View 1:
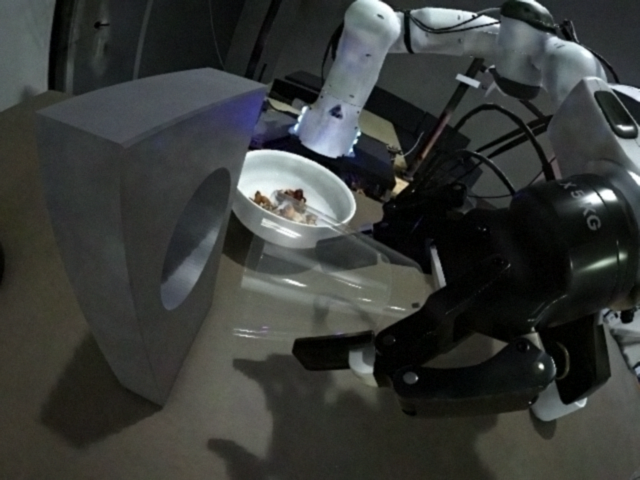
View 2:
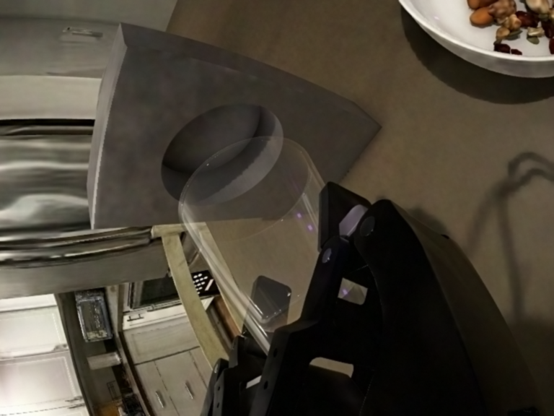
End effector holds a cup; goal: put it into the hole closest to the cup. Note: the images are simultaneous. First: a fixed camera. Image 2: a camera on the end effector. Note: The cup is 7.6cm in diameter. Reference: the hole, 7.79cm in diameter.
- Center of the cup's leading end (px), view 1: x=253, y=261
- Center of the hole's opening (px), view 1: x=198, y=239
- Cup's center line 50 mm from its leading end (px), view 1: x=346, y=289
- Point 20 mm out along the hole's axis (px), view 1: x=233, y=254
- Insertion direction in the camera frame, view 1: [-0.92, -0.38, -0.13]
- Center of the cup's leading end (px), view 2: x=248, y=197
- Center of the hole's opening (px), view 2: x=225, y=160
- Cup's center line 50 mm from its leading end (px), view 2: x=294, y=276
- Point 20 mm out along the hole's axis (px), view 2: x=239, y=183
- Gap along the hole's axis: 30.9 mm
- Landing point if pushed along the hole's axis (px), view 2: x=226, y=159
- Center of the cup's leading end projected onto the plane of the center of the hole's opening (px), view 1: x=199, y=238

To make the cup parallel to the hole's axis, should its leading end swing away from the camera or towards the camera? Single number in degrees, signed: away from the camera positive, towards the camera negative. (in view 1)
-1

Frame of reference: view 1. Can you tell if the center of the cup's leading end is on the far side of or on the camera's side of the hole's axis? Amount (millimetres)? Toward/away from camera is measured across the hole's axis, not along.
Far side, 0.6 mm

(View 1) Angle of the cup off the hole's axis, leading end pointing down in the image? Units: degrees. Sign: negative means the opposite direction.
5

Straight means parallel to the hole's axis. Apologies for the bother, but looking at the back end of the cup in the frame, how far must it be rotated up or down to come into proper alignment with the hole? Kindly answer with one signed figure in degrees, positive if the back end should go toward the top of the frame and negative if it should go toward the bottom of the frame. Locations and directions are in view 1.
-5°

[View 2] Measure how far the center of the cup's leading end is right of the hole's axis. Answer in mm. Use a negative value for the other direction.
0.6

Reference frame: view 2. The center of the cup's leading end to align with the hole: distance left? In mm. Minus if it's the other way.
0.6
